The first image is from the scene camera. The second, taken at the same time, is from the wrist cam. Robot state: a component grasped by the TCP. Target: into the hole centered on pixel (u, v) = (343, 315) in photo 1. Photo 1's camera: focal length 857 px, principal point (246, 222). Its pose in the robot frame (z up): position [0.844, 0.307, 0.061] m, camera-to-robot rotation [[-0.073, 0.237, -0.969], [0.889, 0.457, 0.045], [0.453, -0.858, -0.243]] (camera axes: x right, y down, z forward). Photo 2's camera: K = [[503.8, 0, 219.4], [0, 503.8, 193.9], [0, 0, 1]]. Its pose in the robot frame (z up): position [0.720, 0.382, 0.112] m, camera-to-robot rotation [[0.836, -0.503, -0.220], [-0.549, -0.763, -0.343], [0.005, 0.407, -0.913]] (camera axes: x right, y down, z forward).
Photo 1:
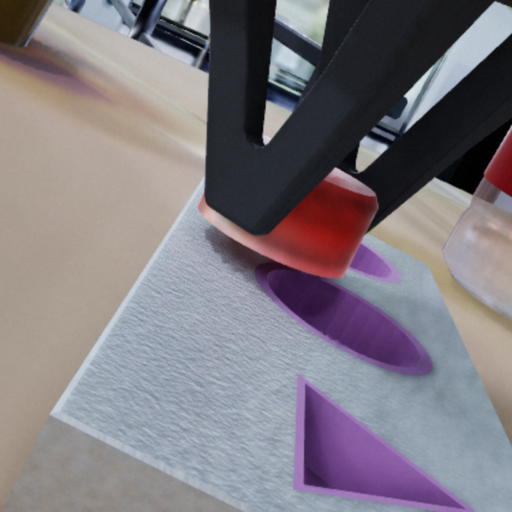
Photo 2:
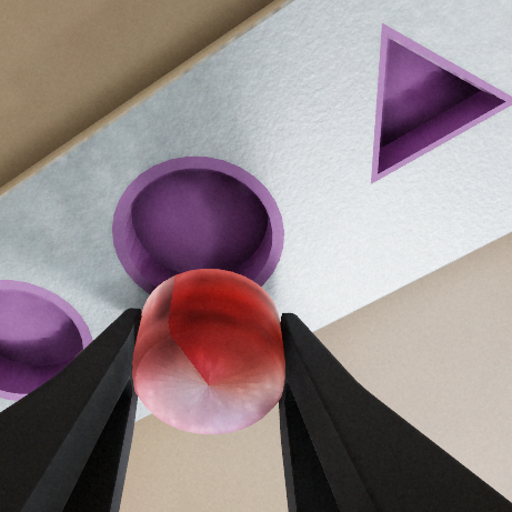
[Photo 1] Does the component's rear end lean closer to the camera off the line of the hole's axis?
No
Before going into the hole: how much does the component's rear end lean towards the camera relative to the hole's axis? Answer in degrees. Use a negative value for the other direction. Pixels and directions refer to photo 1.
-1.8
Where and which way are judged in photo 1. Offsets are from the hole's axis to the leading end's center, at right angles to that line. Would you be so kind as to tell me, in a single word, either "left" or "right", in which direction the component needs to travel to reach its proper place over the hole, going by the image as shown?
right
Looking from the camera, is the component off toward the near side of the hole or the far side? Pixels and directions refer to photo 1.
Far side
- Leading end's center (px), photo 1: (271, 238)
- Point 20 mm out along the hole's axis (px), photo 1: (394, 227)
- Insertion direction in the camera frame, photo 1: [-0.45, 0.86, 0.24]
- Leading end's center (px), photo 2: (210, 326)
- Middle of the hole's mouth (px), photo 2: (198, 238)
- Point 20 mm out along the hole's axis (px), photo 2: (194, 290)
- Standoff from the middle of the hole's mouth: 0.48 cm
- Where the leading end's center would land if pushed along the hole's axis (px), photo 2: (211, 313)
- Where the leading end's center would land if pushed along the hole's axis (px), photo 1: (260, 258)
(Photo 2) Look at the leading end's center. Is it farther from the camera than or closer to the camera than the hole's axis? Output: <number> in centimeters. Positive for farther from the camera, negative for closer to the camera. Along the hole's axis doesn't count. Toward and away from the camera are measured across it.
2.05
